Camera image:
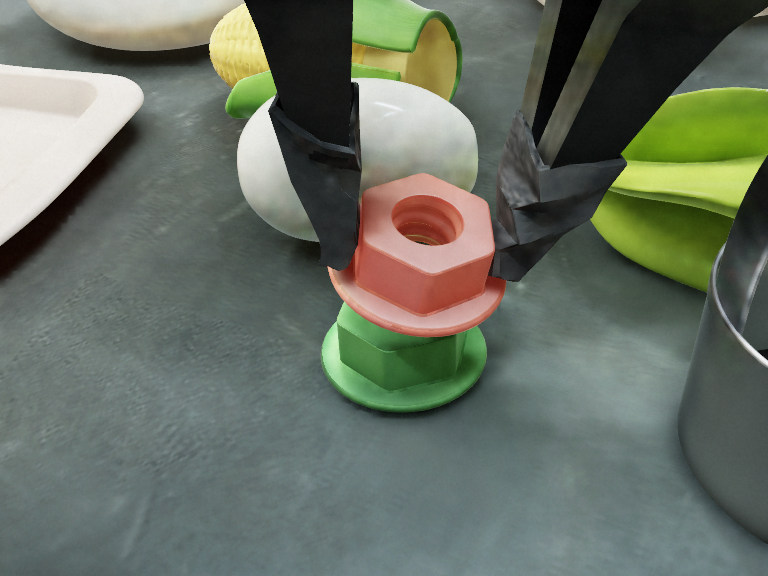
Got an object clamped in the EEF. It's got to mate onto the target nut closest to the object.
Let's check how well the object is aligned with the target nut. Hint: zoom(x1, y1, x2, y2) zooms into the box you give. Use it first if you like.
zoom(220, 120, 530, 430)
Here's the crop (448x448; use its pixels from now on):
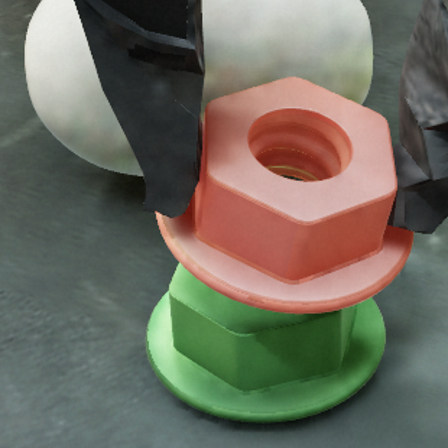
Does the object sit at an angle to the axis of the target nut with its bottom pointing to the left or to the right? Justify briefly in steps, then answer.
Bottom at (284, 216)
10 mm back along its center line: (296, 162)
If it were straight, that would be at (282, 153)
The difference has a component of 13.3 px to the right
At about 7.88 px/mm, that's 13.3 / 7.88 = 1.7 mm
Its upper end leans asin(1.7 / 10) = 10° that way, so its bottom points to the left
So: left
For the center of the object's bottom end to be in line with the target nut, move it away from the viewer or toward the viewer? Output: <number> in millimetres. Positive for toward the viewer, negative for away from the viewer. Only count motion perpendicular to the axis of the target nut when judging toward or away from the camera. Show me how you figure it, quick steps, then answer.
Bottom at (284, 216), target nut at (262, 268)
Gap along the axis ≈ 9.3 mm
Pushed straight on, it lands at (285, 270)
Its miss has a component of 2.6 px toward the viewer
Scale that way ≈ 4.62 px/mm
Offset = 2.6 / 4.62 = 0.6 mm
So: -0.6
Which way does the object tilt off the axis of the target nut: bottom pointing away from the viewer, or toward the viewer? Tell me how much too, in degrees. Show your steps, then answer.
Bottom at (284, 216)
10 mm back along its center line: (296, 162)
If it were straight, that would be at (282, 153)
The difference has a component of 7.3 px toward the viewer
At about 4.43 px/mm, that's 7.3 / 4.43 = 1.6 mm
Its upper end leans asin(1.6 / 10) = 9° that way, so its bottom points away from the viewer
So: away, 9°
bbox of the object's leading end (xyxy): [154, 127, 411, 318]
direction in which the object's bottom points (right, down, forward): [-0.13, 0.67, 0.73]
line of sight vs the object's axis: 45°
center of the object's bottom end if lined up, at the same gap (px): (260, 214)
